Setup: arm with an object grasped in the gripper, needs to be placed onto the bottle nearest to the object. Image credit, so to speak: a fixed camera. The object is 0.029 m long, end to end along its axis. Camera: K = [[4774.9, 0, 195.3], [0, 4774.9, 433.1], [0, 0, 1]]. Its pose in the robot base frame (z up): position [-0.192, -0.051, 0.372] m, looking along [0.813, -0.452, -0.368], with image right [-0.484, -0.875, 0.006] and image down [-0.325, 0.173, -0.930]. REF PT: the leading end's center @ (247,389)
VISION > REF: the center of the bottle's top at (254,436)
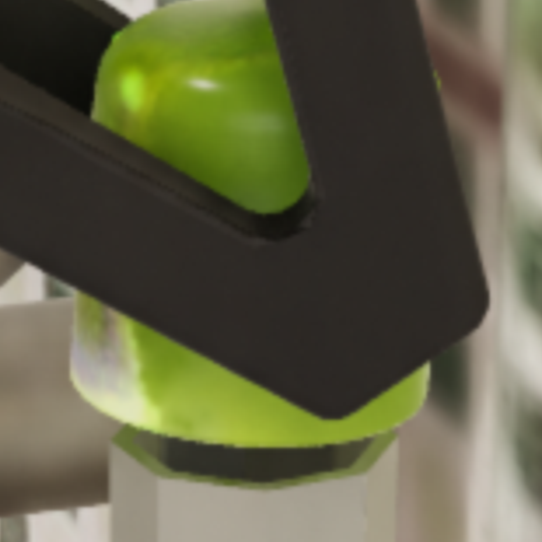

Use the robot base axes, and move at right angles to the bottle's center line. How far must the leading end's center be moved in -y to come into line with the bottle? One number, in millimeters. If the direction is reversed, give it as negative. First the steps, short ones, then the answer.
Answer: Move right ≈ 0.5 mm, along [-0.50, -0.87, 0.00]
Move away from the camera ≈ -1.6 mm, along [0.87, -0.50, 0.00]
y: 0.5 × -0.87 + -1.6 × -0.5 = 0.4 mm
Final answer: -0.4
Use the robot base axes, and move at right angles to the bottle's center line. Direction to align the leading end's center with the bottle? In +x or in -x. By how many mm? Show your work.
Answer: Move right ≈ 0.5 mm, along [-0.50, -0.87, 0.00]
Move away from the camera ≈ -1.6 mm, along [0.87, -0.50, 0.00]
x: 0.5 × -0.5 + -1.6 × 0.87 = -1.6 mm
Final answer: -x, 1.6 mm
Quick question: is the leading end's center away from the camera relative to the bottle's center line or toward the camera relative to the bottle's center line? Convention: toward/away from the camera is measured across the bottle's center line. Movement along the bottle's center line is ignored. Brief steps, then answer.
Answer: Leading end at (247,389), bottle at (254,436)
Gap along the axis ≈ 3.1 mm
Pushed straight on, it lands at (247,428)
Its miss has a component of 7.9 px away from the camera
Scale that way ≈ 4.97 px/mm
Offset = 7.9 / 4.97 = 1.6 mm
Final answer: away
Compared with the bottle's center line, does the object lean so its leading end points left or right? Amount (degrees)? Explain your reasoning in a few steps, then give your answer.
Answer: Leading end at (247,389)
20 mm back along its center line: (268,130)
If it were straight, that would be at (250,131)
The difference has a component of 17.4 px right
At about 13.81 px/mm, that's 17.4 / 13.81 = 1.3 mm
Its tail end leans asin(1.3 / 20) = 4° that way, so its leading end points left
Final answer: left, 4 degrees
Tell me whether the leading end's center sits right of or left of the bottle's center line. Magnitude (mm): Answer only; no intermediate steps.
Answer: left, 0.5 mm
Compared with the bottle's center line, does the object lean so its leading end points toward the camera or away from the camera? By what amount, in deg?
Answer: toward, 1 degree
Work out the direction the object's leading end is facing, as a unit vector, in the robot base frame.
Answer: [0.01, 0.06, -1.00]
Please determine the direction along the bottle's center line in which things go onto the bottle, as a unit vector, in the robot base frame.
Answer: [0.00, 0.00, -1.00]
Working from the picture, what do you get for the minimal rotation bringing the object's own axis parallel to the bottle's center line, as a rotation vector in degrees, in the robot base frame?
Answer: [-4, 1, 0]
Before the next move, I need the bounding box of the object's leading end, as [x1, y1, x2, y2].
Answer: [70, 329, 425, 453]
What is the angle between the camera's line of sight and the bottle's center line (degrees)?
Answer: 68 degrees
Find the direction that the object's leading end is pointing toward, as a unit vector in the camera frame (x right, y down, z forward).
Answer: [-0.07, 0.93, 0.35]
